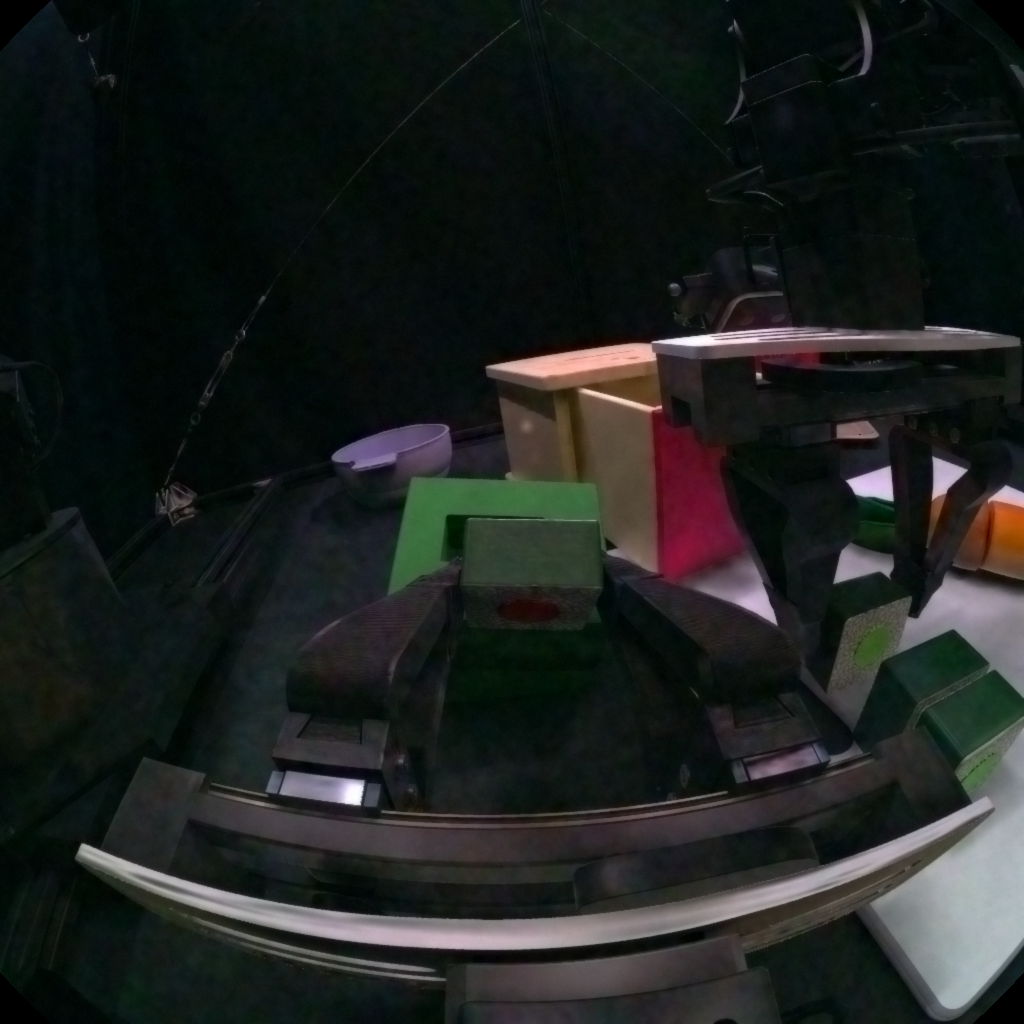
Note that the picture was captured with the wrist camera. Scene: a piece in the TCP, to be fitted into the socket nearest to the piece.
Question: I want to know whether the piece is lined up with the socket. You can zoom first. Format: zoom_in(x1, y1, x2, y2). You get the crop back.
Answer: zoom_in(360, 500, 700, 840)
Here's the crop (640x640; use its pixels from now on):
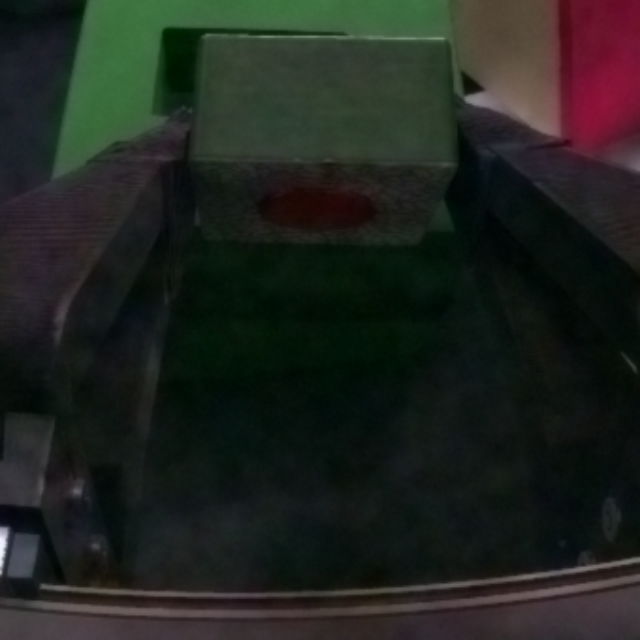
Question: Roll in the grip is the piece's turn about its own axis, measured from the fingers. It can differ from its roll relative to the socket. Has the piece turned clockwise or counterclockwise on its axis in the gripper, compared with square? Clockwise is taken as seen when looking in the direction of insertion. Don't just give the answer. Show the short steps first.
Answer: Across its leading end, its midline runs from (206, 184) to (417, 188)
Square in the fingers, that would run from (206, 188) to (417, 184)
So it's rolled about 2° clockwise
Answer: clockwise
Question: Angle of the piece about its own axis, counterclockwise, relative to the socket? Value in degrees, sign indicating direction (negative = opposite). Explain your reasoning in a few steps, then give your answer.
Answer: Across its leading end, its midline runs from (206, 184) to (417, 188)
Matched to the socket, that would run from (206, 184) to (417, 187)
So it's rolled about 0°
Answer: 0
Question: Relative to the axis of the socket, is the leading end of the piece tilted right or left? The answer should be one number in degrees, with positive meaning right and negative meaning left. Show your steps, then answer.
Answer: Leading end at (312, 187)
30 mm back along its center line: (318, 116)
If it were straight, that would be at (324, 84)
The difference has a component of 4.9 px left
At about 6.79 px/mm, that's 4.9 / 6.79 = 0.7 mm
Its rear end leans asin(0.7 / 30) = 1° that way, so its leading end points right
Answer: +1
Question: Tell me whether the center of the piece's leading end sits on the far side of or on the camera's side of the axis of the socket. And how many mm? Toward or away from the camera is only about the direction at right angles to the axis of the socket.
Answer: camera's side, 26.9 mm
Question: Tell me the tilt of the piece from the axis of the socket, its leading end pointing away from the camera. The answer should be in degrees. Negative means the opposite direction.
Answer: +11
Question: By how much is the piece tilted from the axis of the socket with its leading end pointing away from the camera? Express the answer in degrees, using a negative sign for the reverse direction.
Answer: +11
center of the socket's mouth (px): (254, 73)
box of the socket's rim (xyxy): [150, 25, 354, 124]
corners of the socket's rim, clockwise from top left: (162, 25), (350, 32), (354, 124), (150, 117)
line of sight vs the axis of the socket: 38°
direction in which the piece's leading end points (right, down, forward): [-0.01, 0.51, 0.86]
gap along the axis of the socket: 3.0 mm
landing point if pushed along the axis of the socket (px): (311, 195)
